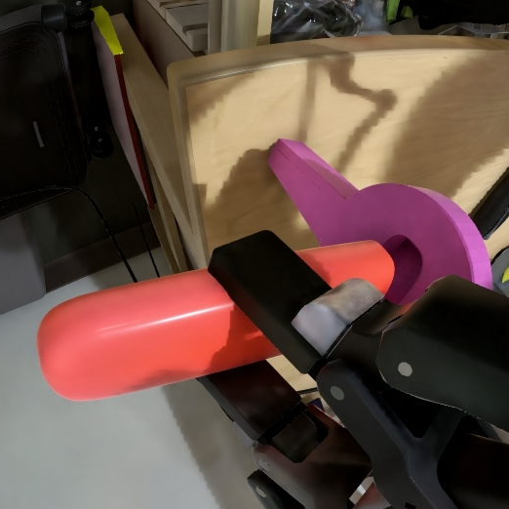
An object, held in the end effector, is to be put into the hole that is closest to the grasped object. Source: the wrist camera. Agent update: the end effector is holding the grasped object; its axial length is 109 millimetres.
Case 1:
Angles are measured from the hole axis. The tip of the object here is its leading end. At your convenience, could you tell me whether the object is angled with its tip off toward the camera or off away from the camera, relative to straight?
Toward

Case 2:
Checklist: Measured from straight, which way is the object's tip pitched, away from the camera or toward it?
The tip is pitched 4° toward the camera.

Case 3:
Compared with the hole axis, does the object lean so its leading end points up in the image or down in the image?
up

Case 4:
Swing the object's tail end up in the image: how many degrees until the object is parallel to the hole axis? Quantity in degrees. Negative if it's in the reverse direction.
3

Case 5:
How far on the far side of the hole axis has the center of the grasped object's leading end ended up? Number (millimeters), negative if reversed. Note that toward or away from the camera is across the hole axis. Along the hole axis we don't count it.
2.5

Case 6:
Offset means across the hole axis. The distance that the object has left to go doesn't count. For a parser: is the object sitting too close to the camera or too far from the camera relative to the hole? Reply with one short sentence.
It is too far from the camera.
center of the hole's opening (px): (382, 283)
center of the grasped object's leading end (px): (358, 290)
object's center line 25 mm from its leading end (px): (305, 303)
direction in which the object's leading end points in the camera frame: [0.76, -0.15, 0.63]
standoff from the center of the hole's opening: 11.7 mm
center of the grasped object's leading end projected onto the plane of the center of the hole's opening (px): (377, 286)
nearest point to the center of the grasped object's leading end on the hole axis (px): (363, 287)
